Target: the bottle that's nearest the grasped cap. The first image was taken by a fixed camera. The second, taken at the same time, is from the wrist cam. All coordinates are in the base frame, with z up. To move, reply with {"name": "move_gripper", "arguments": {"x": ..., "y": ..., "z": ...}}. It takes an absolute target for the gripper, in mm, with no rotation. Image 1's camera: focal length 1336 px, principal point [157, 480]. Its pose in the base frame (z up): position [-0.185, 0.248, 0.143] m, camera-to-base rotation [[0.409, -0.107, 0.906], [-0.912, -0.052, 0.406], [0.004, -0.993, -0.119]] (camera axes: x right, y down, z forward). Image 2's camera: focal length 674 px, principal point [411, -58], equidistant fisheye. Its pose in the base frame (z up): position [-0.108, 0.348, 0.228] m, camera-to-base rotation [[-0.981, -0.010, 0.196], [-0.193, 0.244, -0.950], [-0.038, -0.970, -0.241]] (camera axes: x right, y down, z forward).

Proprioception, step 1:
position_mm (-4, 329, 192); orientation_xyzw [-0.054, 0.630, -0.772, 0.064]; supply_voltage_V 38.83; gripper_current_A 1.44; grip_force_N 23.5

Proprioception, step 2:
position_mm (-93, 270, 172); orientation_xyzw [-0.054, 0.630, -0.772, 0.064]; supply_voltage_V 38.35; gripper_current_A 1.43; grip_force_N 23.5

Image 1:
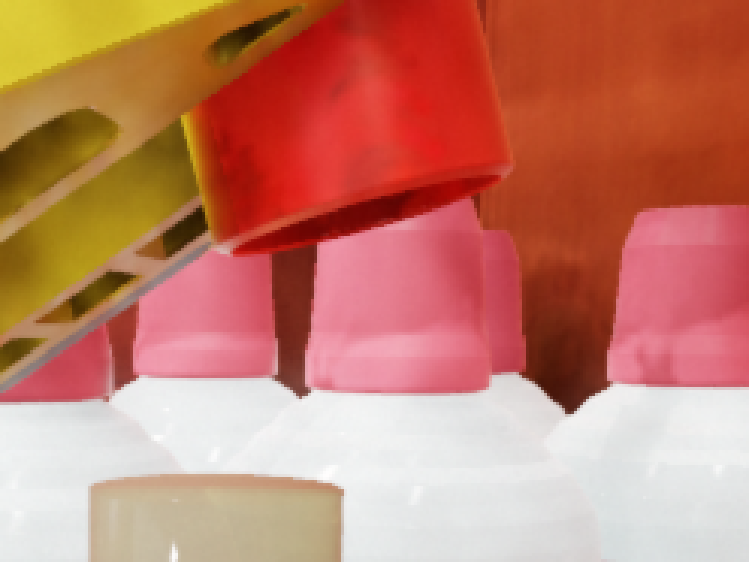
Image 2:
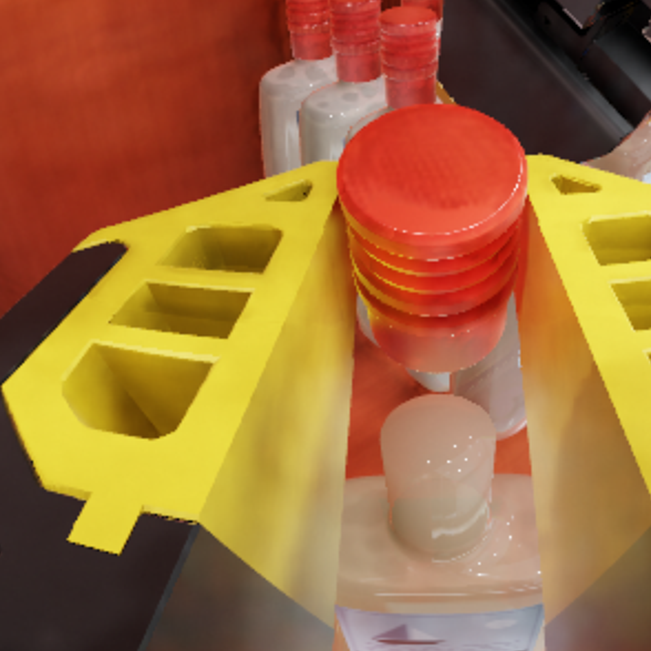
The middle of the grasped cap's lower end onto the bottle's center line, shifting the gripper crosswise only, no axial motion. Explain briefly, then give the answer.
Now at (-93, 270, 172)
Move by (-1, 10, 0)
x: -93 - 1 = -94
y: 270 + 10 = 280
z: 172 + 0 = 172
Final answer: {"name": "move_gripper", "arguments": {"x": -94, "y": 280, "z": 172}}
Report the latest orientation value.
[-0.054, 0.630, -0.772, 0.064]
